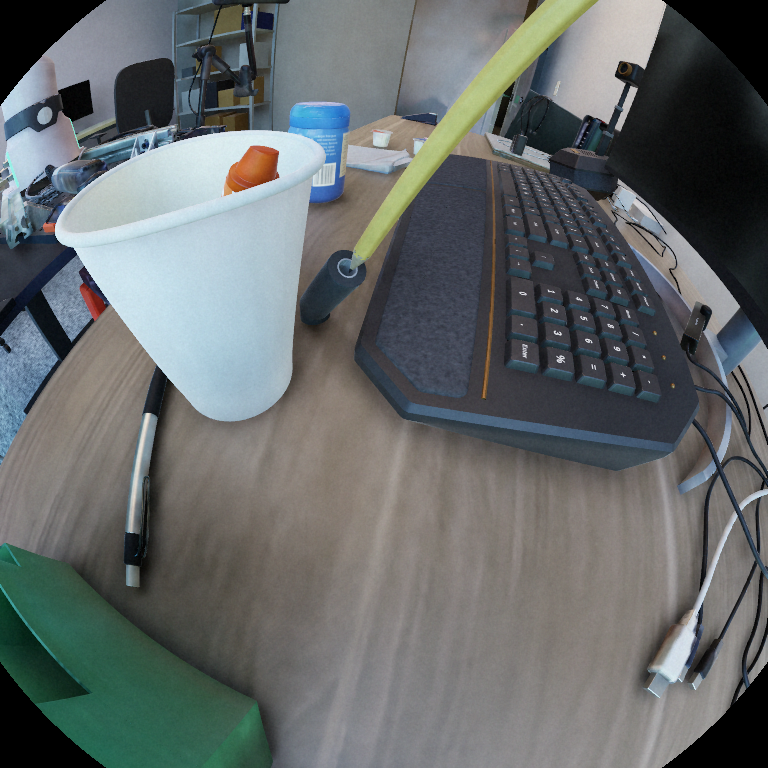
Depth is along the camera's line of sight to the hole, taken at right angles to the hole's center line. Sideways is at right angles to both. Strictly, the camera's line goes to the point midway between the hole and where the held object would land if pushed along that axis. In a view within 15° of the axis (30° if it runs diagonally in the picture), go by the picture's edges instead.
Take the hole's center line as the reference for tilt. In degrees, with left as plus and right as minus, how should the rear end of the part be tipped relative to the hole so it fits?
-6°
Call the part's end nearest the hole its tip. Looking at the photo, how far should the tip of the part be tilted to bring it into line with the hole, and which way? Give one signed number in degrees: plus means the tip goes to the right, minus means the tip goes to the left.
-6°
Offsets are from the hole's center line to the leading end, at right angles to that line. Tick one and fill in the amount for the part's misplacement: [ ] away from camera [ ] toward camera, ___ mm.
Toward camera, 2 mm
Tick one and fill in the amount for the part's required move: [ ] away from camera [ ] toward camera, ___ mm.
Away from camera, 2 mm
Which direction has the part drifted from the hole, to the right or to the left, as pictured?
It has drifted to the right.
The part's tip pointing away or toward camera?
toward
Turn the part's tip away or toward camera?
away
